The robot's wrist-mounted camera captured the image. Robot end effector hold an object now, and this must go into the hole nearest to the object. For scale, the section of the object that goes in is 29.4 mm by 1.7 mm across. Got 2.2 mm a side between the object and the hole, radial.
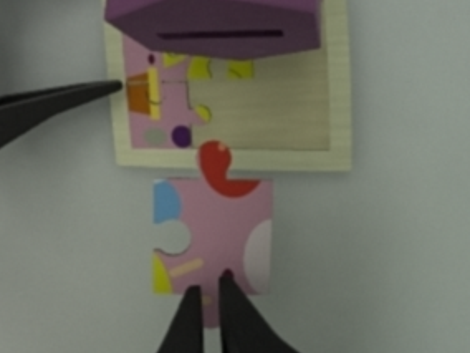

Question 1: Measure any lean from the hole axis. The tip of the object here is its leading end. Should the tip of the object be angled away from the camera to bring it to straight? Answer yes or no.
yes

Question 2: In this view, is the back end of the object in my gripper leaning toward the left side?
No

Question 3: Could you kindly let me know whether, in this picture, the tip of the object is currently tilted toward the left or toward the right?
The tip is tilted toward the left.

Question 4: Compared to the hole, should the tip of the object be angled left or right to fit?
Right.

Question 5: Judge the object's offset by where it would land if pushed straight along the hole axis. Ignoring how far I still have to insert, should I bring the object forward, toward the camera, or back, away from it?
I should bring it back.
